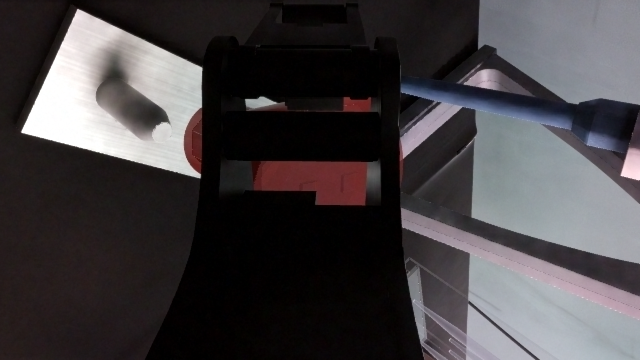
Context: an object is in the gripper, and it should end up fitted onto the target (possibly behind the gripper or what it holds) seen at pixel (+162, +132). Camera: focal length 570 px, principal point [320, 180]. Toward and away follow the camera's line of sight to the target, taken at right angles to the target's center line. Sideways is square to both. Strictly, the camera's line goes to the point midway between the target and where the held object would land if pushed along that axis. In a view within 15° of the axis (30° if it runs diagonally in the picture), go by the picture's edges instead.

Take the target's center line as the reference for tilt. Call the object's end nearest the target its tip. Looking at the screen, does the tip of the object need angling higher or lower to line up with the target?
Higher
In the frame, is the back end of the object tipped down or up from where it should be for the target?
up
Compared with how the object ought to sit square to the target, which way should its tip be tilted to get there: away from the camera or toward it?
Toward it
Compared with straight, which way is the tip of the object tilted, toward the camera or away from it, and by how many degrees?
Away from the camera, 13°
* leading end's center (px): [219, 139]
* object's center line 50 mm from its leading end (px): [311, 179]
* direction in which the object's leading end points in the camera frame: [-0.63, -0.27, 0.73]
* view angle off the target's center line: 40 deg
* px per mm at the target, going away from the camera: 2.2
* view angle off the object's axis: 33 deg
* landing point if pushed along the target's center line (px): [179, 111]
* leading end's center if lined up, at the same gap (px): [202, 162]
